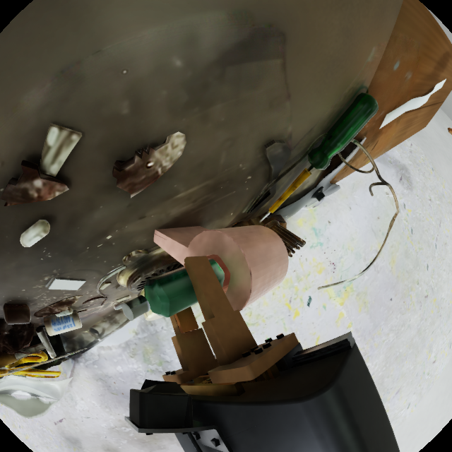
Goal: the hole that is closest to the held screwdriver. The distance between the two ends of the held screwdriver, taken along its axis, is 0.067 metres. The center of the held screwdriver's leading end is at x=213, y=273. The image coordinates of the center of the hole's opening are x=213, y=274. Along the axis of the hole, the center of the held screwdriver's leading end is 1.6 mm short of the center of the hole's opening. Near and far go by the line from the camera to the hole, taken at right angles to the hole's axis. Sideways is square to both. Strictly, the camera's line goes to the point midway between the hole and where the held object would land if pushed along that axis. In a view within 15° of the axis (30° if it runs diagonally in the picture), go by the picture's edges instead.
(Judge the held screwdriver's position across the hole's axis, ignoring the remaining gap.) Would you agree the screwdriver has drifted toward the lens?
Yes
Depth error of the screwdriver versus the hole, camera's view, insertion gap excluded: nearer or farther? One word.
nearer
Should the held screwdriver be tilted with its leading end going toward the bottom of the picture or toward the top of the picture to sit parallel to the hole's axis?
down
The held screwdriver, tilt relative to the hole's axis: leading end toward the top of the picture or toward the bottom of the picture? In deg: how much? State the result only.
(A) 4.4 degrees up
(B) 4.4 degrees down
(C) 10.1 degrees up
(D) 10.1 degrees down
A
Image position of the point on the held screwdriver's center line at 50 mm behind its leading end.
x=152, y=300
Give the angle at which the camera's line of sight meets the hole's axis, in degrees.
45.7 degrees
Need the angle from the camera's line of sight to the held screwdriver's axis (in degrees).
45.4 degrees
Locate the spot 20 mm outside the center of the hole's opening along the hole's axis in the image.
x=191, y=281
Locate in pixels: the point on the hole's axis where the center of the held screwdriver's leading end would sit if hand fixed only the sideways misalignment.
x=211, y=275
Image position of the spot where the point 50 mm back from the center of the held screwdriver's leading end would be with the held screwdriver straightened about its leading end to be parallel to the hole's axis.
x=149, y=293
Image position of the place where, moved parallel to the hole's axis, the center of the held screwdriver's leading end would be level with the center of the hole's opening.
x=215, y=273
